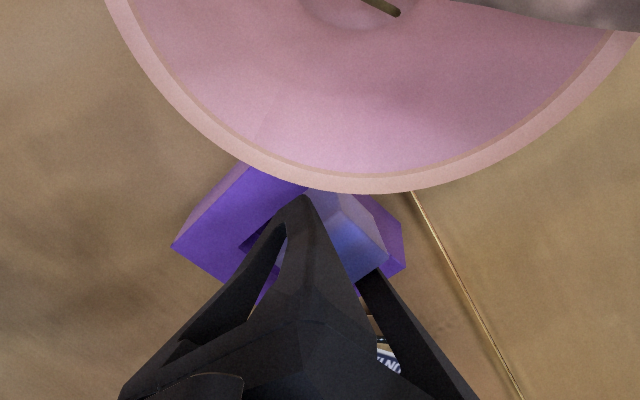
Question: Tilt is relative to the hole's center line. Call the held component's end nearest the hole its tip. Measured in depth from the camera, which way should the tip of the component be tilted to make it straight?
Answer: Toward the camera
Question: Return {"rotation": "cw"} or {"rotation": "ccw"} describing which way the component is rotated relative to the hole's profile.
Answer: {"rotation": "cw"}
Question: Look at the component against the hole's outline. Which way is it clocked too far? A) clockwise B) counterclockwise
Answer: A
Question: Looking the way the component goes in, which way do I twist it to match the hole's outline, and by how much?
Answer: Counterclockwise, 6°
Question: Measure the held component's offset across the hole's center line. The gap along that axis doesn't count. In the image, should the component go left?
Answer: Yes
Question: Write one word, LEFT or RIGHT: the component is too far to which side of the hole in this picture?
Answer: RIGHT
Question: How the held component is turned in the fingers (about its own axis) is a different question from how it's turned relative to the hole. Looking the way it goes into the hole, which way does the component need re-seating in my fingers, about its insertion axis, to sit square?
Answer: Counterclockwise
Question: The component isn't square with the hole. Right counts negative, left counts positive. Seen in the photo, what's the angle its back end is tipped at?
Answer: -11°
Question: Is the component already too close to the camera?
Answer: Yes
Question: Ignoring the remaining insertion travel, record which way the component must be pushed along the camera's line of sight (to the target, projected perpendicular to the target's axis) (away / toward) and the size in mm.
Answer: Away, 25.3 mm
